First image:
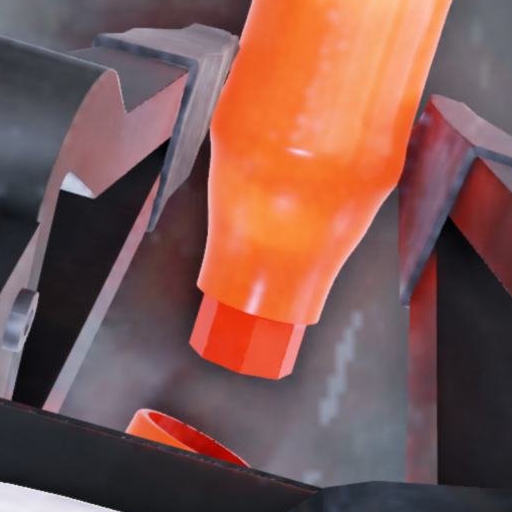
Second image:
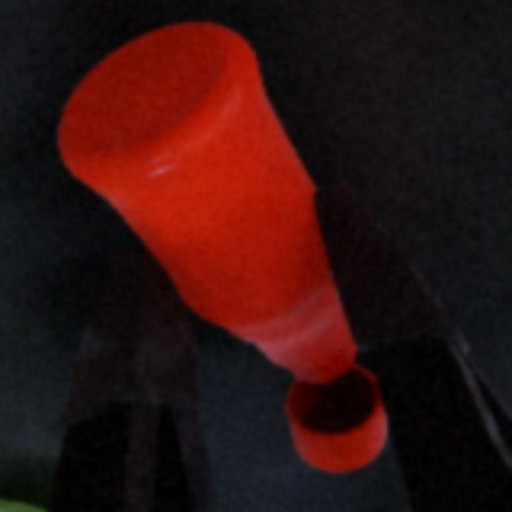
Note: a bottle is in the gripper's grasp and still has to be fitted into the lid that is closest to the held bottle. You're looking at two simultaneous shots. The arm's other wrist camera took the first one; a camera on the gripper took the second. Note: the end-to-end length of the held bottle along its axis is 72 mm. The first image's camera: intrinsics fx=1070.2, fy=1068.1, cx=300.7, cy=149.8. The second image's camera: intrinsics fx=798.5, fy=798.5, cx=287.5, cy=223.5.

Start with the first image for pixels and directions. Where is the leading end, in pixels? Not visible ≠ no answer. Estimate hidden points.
(240, 358)
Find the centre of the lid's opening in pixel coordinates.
(199, 442)
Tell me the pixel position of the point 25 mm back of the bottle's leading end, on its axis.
(289, 199)
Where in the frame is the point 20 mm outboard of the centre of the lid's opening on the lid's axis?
(267, 321)
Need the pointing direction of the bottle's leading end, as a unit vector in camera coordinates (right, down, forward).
[-0.30, 0.95, 0.07]
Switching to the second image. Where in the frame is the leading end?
(322, 349)
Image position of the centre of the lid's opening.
(333, 398)
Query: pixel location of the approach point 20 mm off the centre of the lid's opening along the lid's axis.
(321, 330)
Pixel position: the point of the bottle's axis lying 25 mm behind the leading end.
(274, 278)
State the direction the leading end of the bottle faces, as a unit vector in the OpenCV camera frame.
[0.37, 0.61, 0.70]
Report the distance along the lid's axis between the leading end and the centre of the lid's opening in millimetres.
13.3 mm
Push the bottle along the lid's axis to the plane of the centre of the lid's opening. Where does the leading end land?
(330, 393)
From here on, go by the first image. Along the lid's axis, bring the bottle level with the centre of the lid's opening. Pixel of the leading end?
(195, 438)
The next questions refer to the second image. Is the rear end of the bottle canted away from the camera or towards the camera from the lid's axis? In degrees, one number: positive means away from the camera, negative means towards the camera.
-9
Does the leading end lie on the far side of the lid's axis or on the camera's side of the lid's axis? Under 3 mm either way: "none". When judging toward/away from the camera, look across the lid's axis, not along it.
none
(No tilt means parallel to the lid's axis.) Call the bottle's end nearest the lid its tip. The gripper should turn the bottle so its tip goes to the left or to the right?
So the tip goes to the left.
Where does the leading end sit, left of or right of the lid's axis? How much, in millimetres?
0.5 mm left
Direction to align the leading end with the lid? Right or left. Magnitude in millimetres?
0.5 mm right
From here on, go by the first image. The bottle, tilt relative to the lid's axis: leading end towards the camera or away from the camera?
Away
